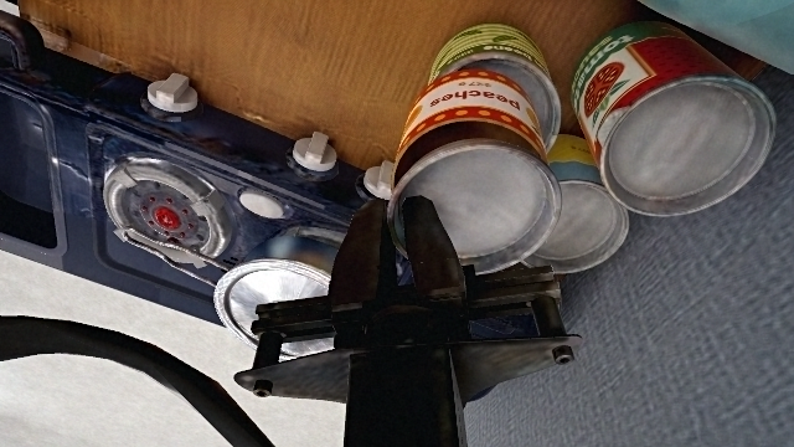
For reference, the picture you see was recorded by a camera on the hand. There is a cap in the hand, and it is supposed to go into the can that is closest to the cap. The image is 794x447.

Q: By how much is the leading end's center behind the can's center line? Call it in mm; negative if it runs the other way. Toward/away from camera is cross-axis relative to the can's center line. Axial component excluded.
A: +0.2

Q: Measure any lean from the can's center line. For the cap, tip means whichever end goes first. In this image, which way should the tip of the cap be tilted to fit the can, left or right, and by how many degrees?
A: Right, 9 degrees

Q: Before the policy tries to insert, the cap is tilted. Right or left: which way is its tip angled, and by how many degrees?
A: Left, 9 degrees

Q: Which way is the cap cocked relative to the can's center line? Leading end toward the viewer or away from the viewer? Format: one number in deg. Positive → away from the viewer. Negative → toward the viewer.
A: -5
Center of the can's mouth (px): (469, 190)
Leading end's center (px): (470, 203)
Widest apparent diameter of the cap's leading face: 154 px
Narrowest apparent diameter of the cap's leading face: 116 px
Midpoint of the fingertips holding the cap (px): (398, 220)
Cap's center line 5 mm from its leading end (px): (472, 211)
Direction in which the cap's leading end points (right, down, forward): [-0.04, -0.66, 0.75]
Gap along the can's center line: 9.1 mm
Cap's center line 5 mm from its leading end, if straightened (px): (470, 210)
